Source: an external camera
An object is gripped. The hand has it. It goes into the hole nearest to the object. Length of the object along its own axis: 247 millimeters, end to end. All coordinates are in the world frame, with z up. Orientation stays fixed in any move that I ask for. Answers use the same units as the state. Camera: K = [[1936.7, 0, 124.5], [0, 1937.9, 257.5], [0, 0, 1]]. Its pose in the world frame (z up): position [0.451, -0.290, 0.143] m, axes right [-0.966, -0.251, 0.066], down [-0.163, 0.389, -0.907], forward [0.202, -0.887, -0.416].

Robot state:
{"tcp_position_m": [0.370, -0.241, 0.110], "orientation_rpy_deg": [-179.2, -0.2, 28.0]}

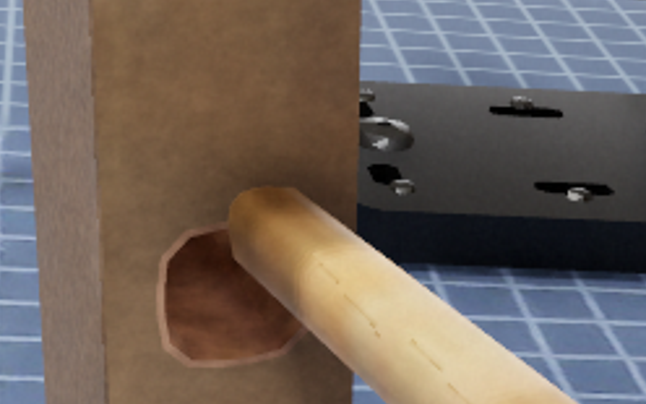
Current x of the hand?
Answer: 0.370 m

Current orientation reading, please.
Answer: [-179.2, -0.2, 28.0]
